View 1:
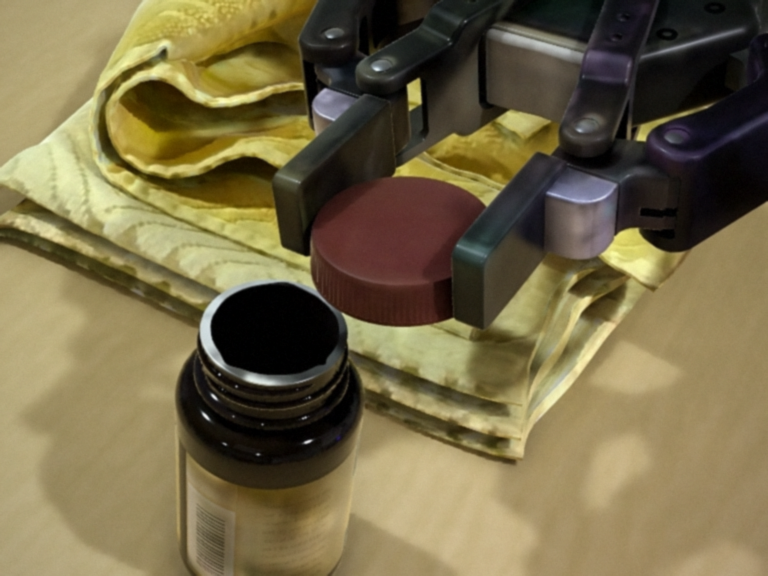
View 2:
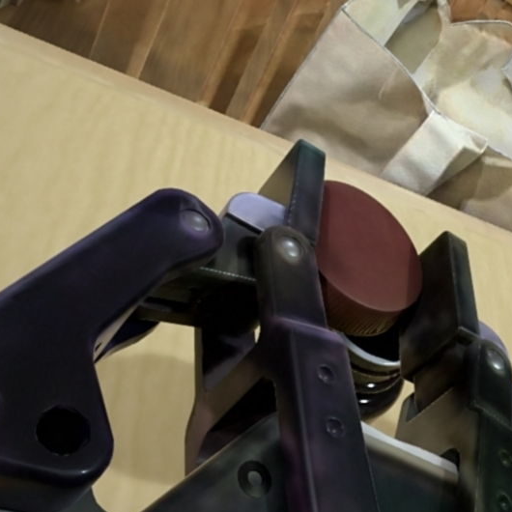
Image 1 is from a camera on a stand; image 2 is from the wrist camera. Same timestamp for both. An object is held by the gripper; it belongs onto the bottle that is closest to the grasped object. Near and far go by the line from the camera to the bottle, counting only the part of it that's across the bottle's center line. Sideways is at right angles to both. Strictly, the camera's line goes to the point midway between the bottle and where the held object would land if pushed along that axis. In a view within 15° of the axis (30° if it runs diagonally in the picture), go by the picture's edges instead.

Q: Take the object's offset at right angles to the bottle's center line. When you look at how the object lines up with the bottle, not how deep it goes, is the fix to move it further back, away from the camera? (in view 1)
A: Yes
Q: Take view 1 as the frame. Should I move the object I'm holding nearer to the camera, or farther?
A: I should move it farther.
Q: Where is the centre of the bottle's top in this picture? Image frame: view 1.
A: (274, 329)
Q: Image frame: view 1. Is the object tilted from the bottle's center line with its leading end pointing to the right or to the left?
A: Right
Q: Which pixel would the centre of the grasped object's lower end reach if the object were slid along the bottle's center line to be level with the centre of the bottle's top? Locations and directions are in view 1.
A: (392, 345)
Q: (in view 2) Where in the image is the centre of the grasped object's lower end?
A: (337, 265)
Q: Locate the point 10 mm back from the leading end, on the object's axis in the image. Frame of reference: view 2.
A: (360, 243)
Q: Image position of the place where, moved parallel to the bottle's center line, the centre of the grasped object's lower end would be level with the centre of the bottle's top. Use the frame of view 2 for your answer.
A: (296, 319)
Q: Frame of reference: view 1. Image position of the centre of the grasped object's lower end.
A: (404, 266)
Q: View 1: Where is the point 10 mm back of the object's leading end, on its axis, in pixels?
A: (403, 229)
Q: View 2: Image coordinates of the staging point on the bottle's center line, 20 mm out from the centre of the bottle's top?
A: (409, 276)
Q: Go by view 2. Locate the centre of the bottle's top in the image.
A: (376, 314)
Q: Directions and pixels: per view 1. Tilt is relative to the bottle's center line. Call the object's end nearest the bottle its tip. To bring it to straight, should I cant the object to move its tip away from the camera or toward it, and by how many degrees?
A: Tip away from the camera, 4°
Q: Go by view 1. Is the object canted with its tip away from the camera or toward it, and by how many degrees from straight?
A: Tip toward the camera, 4°
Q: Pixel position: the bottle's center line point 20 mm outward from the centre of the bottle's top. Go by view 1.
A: (278, 266)
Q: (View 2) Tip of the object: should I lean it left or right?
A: Right.
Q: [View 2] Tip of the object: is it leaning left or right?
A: Left.
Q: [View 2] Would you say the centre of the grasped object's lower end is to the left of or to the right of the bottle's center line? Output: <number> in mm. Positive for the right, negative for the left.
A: -17.1
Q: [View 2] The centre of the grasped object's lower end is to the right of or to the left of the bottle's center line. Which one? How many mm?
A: 17.1 mm left
